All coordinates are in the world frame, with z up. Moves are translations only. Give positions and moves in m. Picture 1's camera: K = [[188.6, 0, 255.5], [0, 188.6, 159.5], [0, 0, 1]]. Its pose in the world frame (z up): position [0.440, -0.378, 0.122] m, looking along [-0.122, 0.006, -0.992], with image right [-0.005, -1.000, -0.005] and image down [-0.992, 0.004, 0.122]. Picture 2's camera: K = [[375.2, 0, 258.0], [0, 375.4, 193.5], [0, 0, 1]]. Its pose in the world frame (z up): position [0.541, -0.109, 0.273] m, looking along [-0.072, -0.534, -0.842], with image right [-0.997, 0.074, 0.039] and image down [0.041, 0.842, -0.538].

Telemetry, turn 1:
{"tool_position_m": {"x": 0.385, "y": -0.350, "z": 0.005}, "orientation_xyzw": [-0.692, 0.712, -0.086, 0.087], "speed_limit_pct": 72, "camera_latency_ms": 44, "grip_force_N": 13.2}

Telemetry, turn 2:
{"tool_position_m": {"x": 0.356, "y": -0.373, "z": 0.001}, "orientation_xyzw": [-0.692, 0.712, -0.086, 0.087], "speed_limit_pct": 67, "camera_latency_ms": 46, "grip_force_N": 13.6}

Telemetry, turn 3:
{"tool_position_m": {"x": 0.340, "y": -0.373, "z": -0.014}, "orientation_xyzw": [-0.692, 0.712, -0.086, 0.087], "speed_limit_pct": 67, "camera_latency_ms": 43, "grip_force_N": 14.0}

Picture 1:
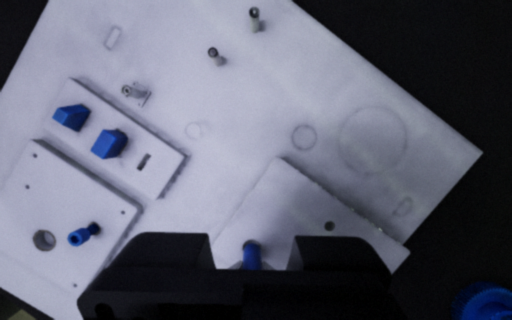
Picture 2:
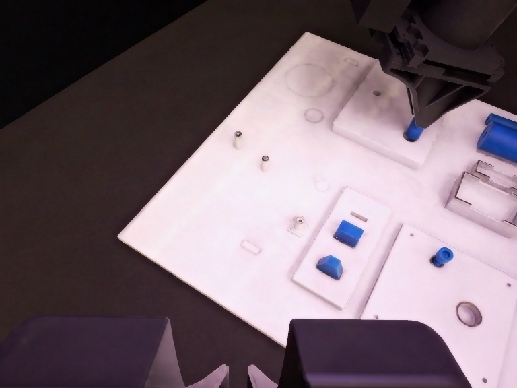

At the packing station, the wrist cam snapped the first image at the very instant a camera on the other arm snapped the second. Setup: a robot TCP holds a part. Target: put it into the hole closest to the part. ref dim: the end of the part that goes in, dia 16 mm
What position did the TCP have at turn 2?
{"x": 0.356, "y": -0.373, "z": 0.001}
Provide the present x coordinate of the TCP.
0.340 m
